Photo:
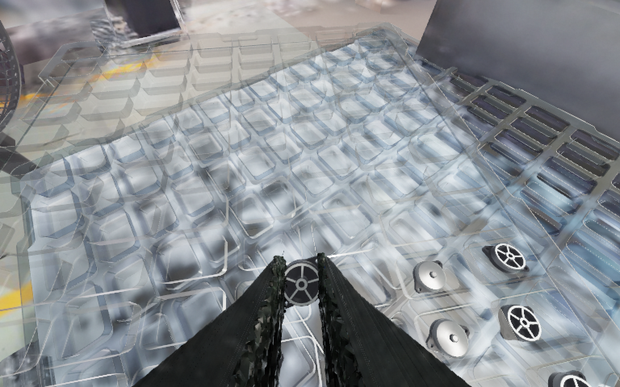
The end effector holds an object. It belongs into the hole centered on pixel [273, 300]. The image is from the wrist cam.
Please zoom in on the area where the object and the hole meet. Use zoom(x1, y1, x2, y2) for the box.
zoom(200, 140, 440, 380)
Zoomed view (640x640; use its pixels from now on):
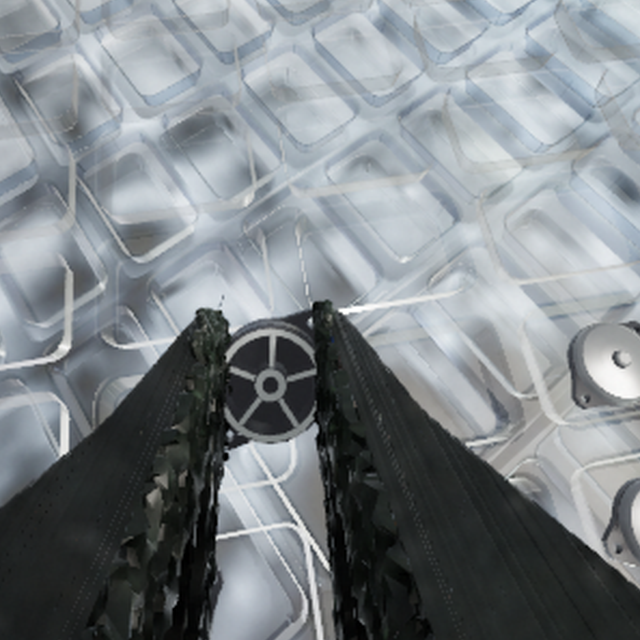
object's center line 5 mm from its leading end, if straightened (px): (270, 369)
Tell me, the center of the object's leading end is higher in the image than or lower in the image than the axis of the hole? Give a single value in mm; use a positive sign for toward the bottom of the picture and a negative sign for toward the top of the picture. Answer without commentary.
-5.5
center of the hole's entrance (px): (195, 427)
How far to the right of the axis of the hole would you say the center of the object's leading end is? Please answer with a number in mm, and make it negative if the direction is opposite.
17.1
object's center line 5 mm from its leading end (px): (270, 382)
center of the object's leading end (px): (271, 374)
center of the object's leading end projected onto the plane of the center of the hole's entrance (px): (274, 400)
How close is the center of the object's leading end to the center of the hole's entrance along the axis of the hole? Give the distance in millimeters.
Unclear from nearly end-on: probably 27 to 42 mm. A side view would settle it.
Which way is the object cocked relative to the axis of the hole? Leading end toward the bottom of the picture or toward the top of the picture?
up
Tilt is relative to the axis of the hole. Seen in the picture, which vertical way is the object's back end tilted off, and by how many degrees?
Down, 23°
